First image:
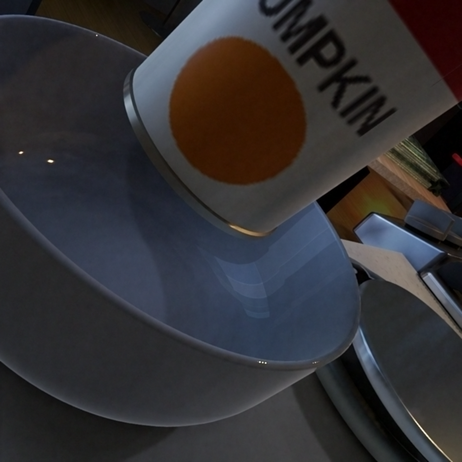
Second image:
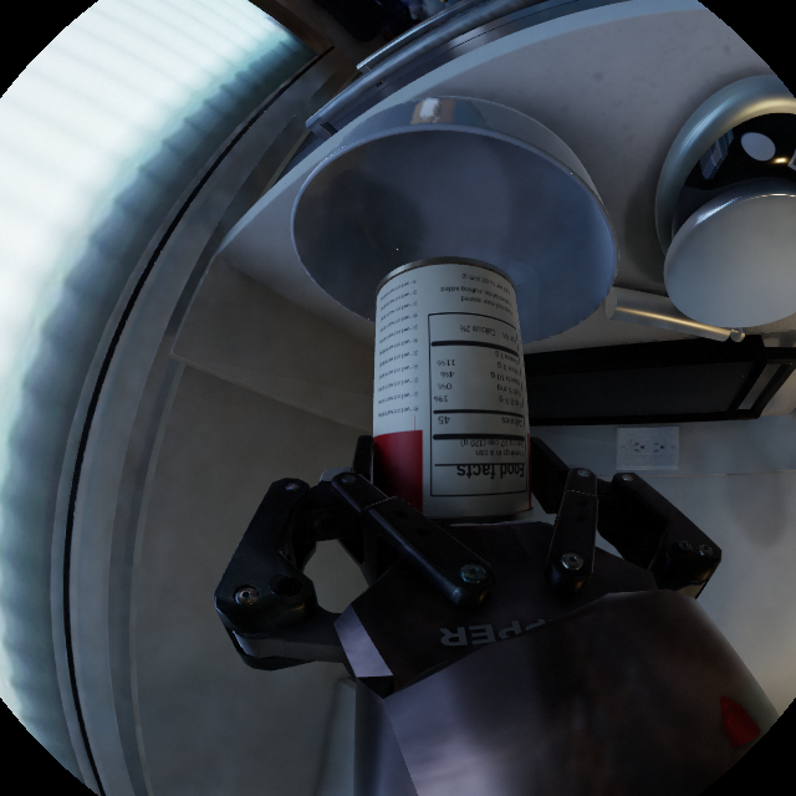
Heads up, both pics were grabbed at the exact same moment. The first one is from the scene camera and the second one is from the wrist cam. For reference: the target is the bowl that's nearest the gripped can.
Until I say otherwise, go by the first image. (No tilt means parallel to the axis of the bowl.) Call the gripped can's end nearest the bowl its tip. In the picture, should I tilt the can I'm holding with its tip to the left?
No
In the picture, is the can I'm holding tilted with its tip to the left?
Yes
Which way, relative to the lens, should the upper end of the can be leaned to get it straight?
Away from the lens
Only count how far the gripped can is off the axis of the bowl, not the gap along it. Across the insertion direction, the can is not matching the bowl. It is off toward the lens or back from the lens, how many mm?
Toward the lens, 7 mm.
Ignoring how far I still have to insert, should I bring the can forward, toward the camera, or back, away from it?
I should bring it back.
